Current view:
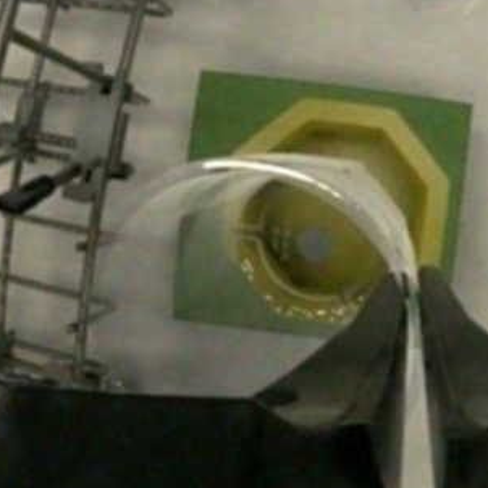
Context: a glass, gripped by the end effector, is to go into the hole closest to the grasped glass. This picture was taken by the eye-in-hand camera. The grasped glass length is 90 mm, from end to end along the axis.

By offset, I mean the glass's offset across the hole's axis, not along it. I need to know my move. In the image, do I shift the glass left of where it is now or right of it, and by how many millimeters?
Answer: Right of it, 6 mm
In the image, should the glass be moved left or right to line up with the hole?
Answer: Right
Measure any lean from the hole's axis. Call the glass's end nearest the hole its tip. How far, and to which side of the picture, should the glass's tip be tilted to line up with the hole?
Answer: 9° to the left
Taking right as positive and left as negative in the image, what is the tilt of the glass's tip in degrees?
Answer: 9°
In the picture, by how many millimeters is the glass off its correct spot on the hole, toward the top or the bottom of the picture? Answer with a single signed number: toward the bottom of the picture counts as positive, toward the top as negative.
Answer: +10 mm
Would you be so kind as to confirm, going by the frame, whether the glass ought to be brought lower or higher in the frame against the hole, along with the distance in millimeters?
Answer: Higher, 10 mm
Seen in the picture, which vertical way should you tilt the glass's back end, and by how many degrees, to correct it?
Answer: Up, 12°
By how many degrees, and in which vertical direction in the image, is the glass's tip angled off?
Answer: 12° up
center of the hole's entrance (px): (334, 212)
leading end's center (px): (318, 240)
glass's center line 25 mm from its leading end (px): (303, 259)
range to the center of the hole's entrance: 22.9 cm
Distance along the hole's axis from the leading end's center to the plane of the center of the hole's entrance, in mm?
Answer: Hard to tell when looking along the axis: probably 0 to 23 mm. A look from the side would help.
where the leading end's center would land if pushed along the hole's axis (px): (319, 238)
